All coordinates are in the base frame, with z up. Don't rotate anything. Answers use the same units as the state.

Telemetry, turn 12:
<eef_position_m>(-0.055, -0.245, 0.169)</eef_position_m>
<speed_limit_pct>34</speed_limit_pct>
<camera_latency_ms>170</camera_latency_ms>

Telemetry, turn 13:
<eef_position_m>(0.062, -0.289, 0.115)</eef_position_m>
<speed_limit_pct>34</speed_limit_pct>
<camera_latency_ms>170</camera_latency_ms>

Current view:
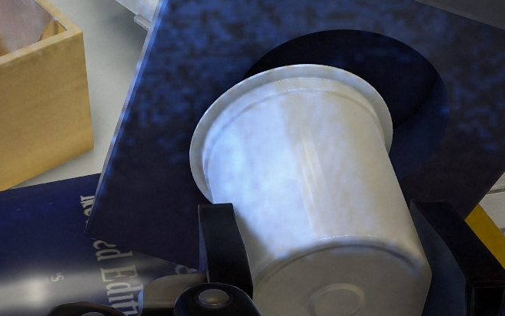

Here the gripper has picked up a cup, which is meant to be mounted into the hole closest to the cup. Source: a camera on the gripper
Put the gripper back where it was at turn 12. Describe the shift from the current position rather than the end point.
(-0.117, 0.044, 0.054)
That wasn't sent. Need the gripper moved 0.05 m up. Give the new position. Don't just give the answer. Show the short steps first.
Now at (0.062, -0.289, 0.115)
Move by (0.000, 0.000, 0.050)
x: 0.062 + 0.000 = 0.062
y: -0.289 + 0.000 = -0.289
z: 0.115 + 0.050 = 0.165
So: (0.062, -0.289, 0.165)
